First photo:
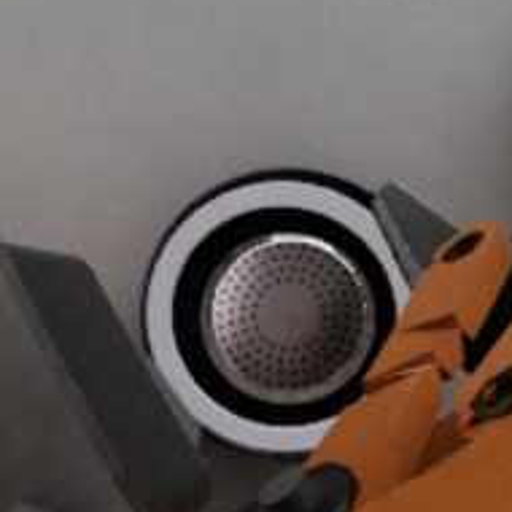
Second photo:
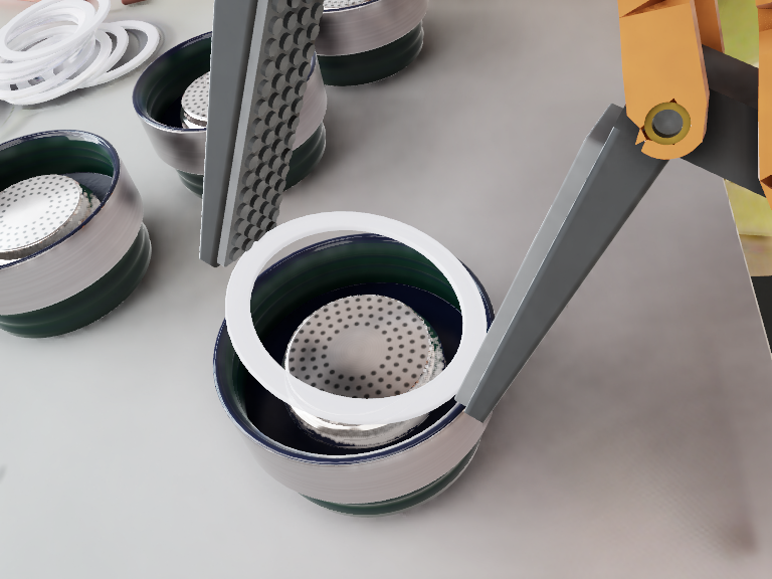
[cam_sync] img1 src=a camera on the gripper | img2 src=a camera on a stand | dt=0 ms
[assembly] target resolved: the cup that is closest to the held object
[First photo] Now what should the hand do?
Tilt the held object's top 9 degrees to the right and 15 degrees toward the top of the picture, pivoting on its bottom. Move the held object 2.4 mm to the right and 2.6 mm toward the top of the picture. Then guide it straight in.
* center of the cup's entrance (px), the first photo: [291, 311]
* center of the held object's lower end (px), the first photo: [282, 319]
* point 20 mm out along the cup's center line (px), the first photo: [296, 302]
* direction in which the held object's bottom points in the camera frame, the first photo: [0.13, 0.10, 0.99]
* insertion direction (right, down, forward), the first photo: [-0.04, 0.36, 0.93]
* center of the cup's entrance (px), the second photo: [351, 333]
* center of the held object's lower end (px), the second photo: [358, 309]
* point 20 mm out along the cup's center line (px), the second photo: [335, 277]
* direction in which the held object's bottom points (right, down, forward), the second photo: [-0.17, 0.63, 0.76]
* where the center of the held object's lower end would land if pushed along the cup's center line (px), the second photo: [365, 335]
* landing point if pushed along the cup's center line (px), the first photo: [280, 322]
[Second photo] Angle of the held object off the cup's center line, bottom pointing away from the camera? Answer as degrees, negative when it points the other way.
6
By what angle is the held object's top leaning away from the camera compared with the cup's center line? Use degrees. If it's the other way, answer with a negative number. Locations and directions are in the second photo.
-6
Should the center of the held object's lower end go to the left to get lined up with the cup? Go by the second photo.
yes
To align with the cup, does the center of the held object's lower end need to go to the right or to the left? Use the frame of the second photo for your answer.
left
